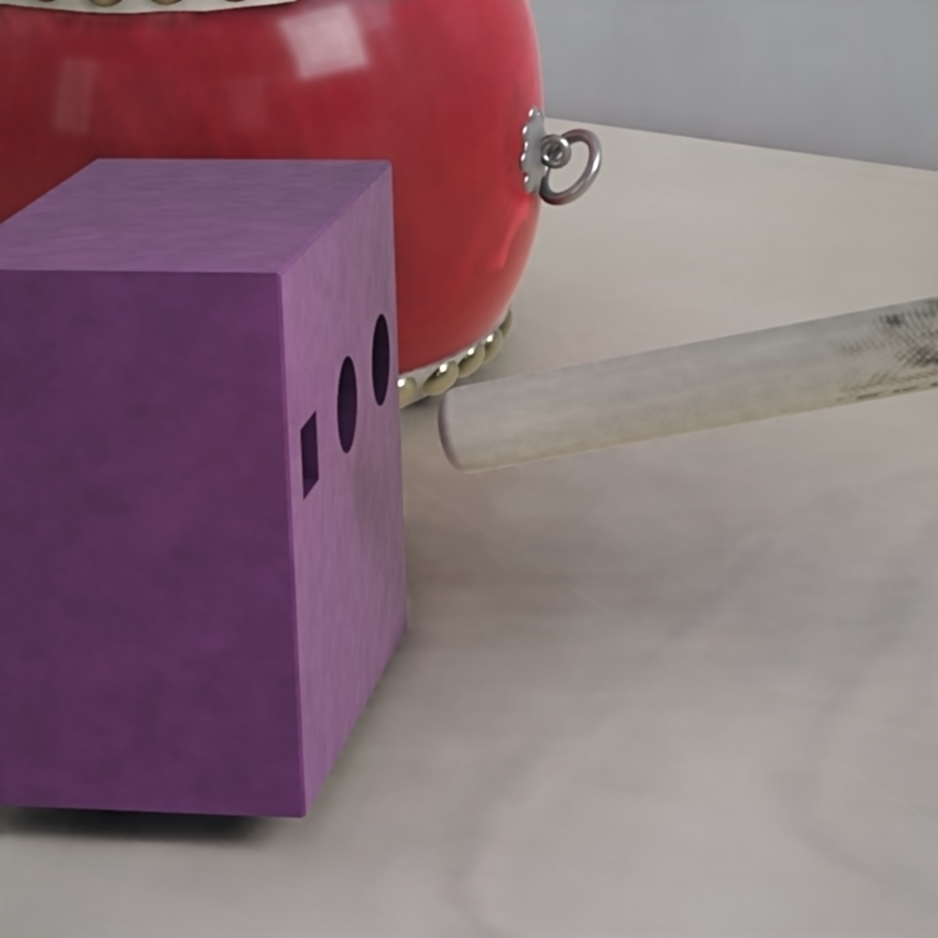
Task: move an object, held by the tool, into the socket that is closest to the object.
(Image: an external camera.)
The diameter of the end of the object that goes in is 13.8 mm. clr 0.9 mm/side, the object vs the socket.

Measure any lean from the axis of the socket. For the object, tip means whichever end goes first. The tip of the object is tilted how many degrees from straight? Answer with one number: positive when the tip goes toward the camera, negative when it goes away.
-6°

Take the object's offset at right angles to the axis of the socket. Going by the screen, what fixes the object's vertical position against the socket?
Bring it higher

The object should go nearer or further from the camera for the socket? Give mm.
Further, 3.9 mm.

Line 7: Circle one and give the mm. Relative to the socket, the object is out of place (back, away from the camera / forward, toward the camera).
Forward, toward the camera, 3.9 mm

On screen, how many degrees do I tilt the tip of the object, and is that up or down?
11°, up

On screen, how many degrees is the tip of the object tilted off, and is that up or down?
11°, down
